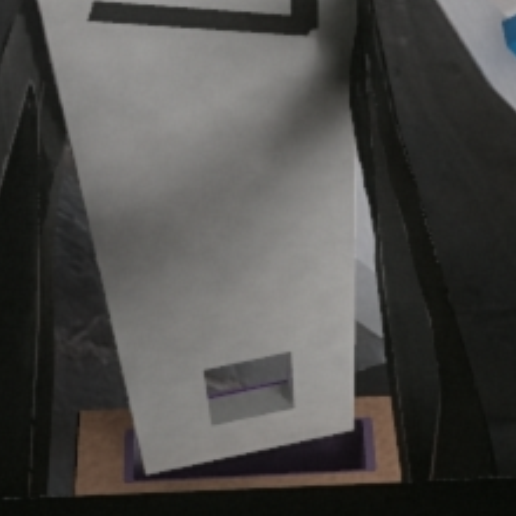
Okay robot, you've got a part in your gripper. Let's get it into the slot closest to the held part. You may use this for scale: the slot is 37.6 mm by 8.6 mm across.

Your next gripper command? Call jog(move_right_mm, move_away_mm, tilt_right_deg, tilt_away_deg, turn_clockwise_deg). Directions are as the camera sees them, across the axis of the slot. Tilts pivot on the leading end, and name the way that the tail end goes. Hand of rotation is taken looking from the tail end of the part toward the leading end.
jog(0.0, 0.2, -1, -1, 10)
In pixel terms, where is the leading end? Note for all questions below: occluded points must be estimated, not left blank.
x=247, y=438
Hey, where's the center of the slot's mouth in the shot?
x=248, y=449
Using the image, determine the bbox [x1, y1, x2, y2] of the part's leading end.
[140, 402, 354, 475]
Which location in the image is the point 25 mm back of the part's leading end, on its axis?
x=238, y=359
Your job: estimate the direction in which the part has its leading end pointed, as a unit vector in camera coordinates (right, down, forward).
[0.06, 0.69, 0.72]
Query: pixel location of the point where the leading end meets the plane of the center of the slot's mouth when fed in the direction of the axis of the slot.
x=248, y=450
